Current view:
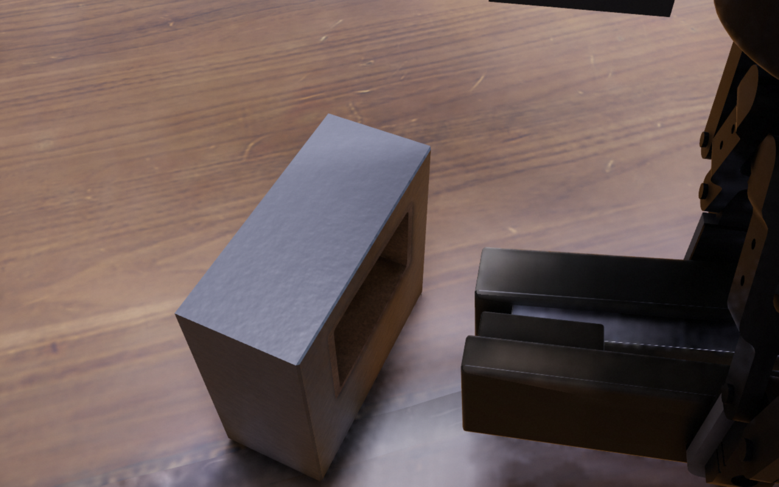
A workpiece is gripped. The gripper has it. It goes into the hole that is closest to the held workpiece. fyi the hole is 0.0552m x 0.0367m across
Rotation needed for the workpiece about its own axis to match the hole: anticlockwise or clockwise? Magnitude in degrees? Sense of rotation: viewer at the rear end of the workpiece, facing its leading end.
anticlockwise, 5.2 deg
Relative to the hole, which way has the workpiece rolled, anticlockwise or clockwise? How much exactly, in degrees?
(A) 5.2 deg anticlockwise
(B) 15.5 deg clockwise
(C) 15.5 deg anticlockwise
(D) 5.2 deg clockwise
D
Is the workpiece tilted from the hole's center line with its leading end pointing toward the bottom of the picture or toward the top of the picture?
down
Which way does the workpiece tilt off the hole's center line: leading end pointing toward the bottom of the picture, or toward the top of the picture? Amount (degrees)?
down, 14.7 deg
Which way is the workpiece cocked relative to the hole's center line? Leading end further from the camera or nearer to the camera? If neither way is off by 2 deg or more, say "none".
none
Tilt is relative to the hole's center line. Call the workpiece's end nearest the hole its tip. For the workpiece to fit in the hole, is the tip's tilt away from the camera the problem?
No
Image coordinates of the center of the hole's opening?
(374, 296)
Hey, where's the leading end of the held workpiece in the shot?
(472, 333)
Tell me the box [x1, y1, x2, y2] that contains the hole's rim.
[333, 205, 408, 388]
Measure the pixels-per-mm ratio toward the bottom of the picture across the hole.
3.0
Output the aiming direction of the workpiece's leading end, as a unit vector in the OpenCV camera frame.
[-0.97, -0.09, 0.21]
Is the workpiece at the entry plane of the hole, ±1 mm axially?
no
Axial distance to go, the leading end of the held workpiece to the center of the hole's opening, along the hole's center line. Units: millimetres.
35.5 mm
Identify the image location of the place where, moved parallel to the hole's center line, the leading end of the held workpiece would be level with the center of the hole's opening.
(374, 295)
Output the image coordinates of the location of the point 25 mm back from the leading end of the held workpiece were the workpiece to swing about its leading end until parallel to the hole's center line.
(546, 362)
